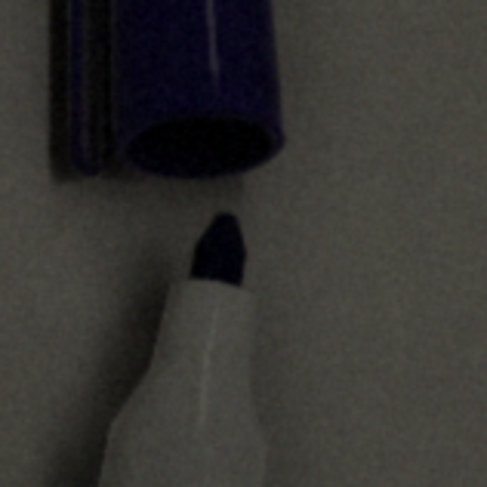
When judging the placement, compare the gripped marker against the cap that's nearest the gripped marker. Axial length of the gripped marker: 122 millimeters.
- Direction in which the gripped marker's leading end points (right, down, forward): [0.15, -0.88, 0.45]

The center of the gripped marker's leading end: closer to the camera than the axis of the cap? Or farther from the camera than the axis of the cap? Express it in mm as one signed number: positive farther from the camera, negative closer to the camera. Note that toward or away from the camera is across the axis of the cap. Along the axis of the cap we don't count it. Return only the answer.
-5.4

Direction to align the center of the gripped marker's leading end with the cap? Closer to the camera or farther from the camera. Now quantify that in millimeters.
5.4 mm farther
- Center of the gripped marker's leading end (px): (227, 212)
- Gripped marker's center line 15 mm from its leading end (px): (198, 383)

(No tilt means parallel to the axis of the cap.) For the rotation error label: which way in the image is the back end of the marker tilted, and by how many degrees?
Left, 12°

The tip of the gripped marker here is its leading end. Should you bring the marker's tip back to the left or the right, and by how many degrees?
The left, 12°
